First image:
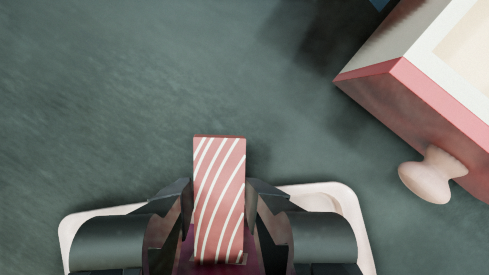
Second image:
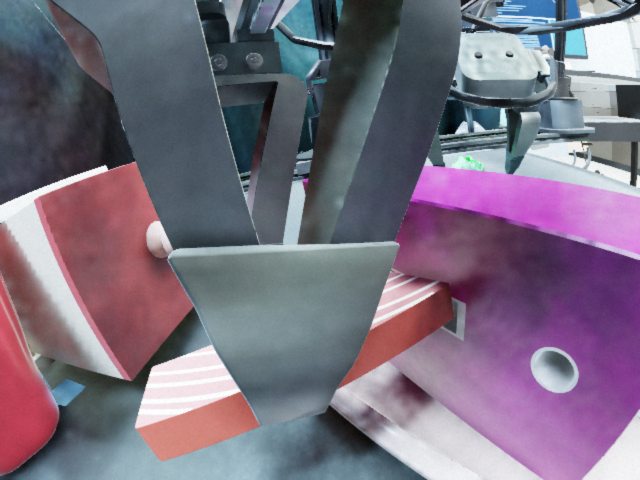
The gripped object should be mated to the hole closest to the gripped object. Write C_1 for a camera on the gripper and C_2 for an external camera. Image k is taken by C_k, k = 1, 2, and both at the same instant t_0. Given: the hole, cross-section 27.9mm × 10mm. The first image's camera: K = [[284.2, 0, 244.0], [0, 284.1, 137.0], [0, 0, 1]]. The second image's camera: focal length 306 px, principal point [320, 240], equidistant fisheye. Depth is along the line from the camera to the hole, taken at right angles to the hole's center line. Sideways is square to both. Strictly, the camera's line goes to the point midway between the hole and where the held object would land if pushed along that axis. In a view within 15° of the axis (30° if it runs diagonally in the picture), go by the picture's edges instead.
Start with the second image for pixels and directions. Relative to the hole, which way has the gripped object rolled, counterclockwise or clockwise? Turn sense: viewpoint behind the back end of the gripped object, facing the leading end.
Counterclockwise
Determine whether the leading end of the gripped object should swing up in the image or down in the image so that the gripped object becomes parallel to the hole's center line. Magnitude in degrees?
Up, 1°
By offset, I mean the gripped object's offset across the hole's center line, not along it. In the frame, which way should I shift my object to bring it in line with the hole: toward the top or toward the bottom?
bottom
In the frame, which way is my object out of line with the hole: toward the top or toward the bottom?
top
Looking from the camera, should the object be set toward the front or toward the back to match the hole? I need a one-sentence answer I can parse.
It should be set toward the back.
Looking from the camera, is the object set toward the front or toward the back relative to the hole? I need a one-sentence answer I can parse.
It is set toward the front.
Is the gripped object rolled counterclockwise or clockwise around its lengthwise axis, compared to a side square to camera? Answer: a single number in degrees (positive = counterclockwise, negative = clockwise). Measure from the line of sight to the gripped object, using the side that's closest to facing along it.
-28
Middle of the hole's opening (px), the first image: [219, 257]
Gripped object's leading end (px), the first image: [218, 259]
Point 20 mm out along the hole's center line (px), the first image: [218, 225]
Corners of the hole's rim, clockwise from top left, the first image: [198, 250], [243, 253], [241, 263], [193, 260]
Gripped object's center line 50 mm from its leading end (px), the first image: [219, 176]
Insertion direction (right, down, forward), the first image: [0.00, 0.99, 0.17]
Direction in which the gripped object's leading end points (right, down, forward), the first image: [-0.03, 0.98, 0.18]
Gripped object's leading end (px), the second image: [417, 290]
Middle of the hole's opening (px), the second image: [418, 298]
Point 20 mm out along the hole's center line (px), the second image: [360, 333]
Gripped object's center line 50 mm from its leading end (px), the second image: [241, 376]
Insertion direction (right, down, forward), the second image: [0.86, -0.34, 0.37]
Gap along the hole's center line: 0.1 mm
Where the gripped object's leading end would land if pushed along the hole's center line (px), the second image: [417, 290]
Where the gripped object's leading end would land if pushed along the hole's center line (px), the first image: [218, 259]
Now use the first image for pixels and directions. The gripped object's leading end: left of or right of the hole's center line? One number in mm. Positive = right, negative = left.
-0.3
